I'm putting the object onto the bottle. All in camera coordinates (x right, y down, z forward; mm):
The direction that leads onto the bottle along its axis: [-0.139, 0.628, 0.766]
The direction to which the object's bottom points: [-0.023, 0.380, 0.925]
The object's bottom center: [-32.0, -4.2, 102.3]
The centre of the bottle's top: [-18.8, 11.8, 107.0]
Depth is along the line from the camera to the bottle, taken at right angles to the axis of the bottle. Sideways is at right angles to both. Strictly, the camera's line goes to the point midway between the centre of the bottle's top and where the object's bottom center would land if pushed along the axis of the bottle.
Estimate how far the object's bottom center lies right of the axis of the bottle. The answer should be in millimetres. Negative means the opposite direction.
-13

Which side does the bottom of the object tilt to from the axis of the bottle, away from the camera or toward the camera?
Away

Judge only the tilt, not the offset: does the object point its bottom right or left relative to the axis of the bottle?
Right

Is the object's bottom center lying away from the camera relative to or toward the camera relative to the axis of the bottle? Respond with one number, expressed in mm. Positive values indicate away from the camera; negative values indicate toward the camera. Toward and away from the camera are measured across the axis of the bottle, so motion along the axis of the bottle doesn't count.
12
